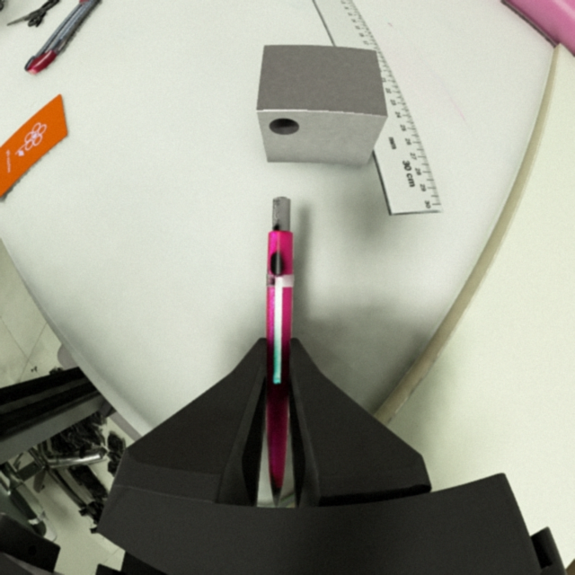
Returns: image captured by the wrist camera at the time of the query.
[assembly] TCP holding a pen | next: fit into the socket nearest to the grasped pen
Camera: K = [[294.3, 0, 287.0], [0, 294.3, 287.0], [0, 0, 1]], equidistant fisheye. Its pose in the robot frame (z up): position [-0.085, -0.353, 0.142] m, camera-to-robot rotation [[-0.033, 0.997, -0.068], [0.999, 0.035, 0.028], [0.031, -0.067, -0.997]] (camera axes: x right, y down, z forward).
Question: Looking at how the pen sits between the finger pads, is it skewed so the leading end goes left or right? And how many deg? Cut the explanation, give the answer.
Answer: 0°
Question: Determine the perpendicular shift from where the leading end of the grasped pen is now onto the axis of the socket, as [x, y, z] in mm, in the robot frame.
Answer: [0.0, -0.3, -2.3]
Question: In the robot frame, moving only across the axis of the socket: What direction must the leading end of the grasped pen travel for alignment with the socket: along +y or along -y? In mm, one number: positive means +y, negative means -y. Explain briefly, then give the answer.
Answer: Move right ≈ -0.3 mm, along [0.00, 1.00, 0.00]
Move to the far side ≈ 2.3 mm, along [0.00, 0.00, -1.00]
y: -0.3 × 1.0 + 2.3 × 0.0 = -0.3 mm
Final answer: -0.3
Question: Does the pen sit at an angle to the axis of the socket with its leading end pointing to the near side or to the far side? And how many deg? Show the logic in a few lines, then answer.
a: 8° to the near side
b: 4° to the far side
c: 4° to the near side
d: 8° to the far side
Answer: If it were straight, the pen would be seen about 69° from end-on
It's seen about 77° from end-on
Its rear end leans 77 - 69 = 8° to the far side, so its leading end points to the near side
Final answer: a
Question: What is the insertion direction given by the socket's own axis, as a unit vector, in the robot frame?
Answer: [-1.00, 0.00, 0.00]
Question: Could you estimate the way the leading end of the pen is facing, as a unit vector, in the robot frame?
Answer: [-0.99, -0.01, 0.14]
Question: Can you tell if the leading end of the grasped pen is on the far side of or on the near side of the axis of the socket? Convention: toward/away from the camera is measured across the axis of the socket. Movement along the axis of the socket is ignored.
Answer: near side
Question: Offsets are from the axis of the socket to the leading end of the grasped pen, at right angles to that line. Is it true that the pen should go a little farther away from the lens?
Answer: Yes
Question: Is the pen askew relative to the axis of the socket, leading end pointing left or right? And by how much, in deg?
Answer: left, 1°
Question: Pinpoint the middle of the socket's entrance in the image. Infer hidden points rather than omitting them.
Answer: (284, 126)
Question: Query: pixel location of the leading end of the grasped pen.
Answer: (281, 198)
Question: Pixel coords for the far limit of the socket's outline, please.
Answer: (283, 134)
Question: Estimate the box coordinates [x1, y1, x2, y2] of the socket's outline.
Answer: [268, 118, 299, 134]
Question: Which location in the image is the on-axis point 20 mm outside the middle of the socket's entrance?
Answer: (282, 166)
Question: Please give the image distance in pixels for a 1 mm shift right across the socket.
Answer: 2.4
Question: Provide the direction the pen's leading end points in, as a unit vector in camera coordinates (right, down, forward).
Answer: [0.02, -1.00, -0.07]
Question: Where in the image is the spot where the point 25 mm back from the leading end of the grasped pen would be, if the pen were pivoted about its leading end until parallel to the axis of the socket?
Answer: (279, 263)
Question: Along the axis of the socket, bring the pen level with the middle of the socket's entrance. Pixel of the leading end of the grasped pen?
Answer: (284, 123)
